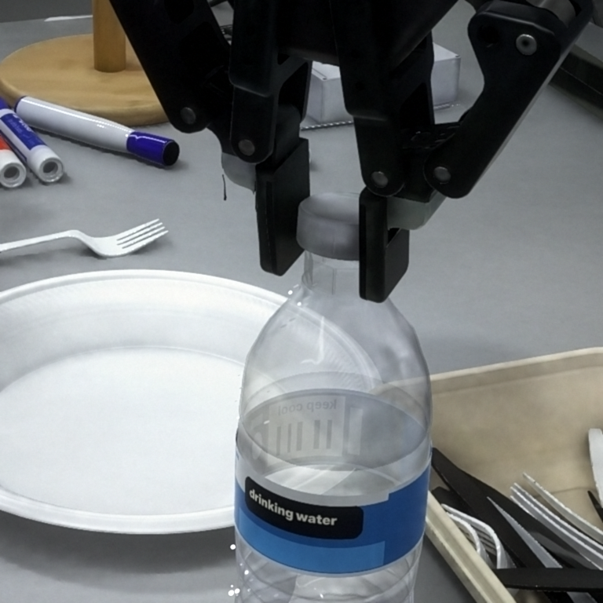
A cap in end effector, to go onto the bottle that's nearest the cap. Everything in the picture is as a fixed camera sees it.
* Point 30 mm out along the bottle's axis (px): [349, 160]
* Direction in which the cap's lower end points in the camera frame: [-0.08, 0.92, 0.38]
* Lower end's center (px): [345, 244]
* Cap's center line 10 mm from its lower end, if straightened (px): [347, 214]
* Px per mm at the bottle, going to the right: 3.3
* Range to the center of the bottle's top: 46.9 cm
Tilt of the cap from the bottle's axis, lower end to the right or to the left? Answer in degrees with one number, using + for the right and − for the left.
-2
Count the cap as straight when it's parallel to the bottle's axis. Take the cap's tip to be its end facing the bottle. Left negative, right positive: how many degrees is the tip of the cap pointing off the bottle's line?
-2°
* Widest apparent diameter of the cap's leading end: 99 px
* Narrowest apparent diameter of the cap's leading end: 34 px
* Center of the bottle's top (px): [344, 253]
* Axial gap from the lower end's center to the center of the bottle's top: 0.0030 m
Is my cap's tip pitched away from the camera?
No.
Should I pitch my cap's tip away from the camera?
Yes.
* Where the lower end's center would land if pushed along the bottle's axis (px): [344, 253]
